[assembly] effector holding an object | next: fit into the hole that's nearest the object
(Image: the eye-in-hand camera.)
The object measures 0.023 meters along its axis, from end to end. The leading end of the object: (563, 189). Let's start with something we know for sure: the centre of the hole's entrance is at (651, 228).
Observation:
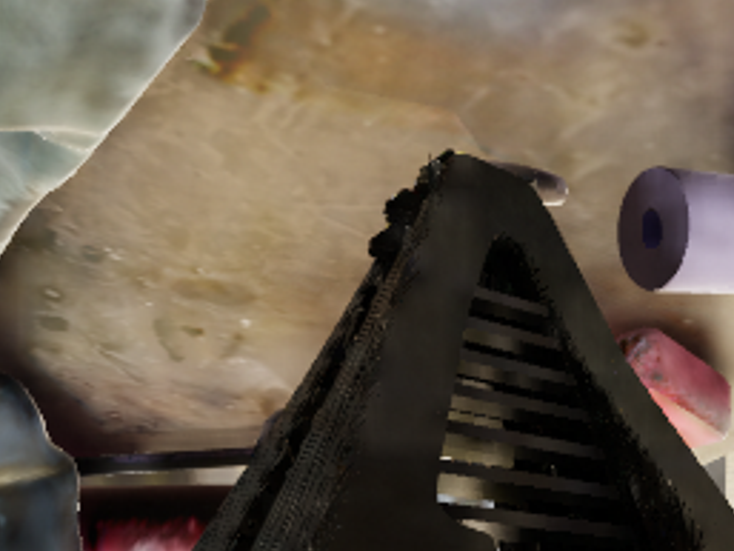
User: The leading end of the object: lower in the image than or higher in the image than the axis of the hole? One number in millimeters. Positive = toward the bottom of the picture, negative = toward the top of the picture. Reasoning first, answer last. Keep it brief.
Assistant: Leading end at (563, 189), hole at (651, 228)
Gap along the axis ≈ 17.9 mm
Pushed straight in, it lands at (649, 197)
Its miss has a component of 30.6 px toward the top of the picture
Scale that way ≈ 5.69 px/mm
Offset = 30.6 / 5.69 = 5.4 mm
So: -5.4
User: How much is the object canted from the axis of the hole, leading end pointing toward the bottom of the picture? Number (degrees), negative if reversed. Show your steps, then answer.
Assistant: Leading end at (563, 189)
10 mm back along its center line: (515, 185)
If it were straight, that would be at (510, 185)
The difference has a component of 0.1 px toward the bottom of the picture
At about 6.24 px/mm, that's 0.1 / 6.24 = 0.0 mm
Its back end leans asin(0.0 / 10) = 0° that way
So: 0
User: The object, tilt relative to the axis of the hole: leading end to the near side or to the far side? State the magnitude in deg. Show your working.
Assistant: Leading end at (563, 189)
10 mm back along its center line: (515, 185)
If it were straight, that would be at (510, 185)
The difference has a component of 4.3 px to the near side
At about 2.94 px/mm, that's 4.3 / 2.94 = 1.5 mm
Its back end leans asin(1.5 / 10) = 9° that way, so its leading end points to the far side
So: Far side, 9 deg
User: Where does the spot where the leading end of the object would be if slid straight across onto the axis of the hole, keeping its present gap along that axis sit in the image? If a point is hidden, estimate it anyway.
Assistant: (565, 222)
